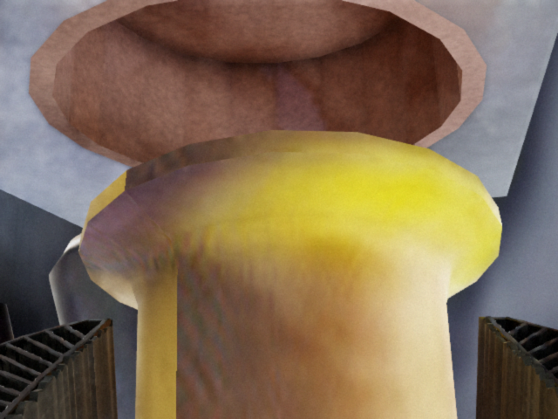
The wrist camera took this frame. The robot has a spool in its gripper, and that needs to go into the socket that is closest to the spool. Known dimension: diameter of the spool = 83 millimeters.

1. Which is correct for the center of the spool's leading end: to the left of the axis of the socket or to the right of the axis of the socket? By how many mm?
Right, 5.8 mm
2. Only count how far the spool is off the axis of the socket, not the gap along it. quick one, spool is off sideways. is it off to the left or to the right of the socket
to the right
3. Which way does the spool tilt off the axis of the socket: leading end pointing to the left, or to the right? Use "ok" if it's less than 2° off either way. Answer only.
ok
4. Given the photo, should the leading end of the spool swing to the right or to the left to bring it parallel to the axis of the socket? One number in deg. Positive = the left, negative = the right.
0
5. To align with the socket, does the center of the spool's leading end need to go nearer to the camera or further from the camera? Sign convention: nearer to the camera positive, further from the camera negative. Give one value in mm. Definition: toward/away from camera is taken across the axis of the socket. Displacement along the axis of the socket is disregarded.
4.5
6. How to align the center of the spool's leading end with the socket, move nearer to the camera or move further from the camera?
Nearer
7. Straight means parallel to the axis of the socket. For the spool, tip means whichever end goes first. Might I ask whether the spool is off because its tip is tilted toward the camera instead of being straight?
No
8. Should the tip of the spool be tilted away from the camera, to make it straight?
No
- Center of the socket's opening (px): (259, 112)
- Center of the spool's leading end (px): (290, 250)
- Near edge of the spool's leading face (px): (292, 128)
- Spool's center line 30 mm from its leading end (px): (295, 396)
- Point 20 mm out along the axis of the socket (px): (261, 200)
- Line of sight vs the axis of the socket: 65°
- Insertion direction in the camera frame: [-0.02, -0.96, 0.29]
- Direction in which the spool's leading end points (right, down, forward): [-0.03, -0.87, 0.49]
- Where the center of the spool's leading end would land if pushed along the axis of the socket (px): (286, 120)
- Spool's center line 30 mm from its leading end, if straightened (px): (294, 400)
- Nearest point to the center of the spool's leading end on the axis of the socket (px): (261, 245)
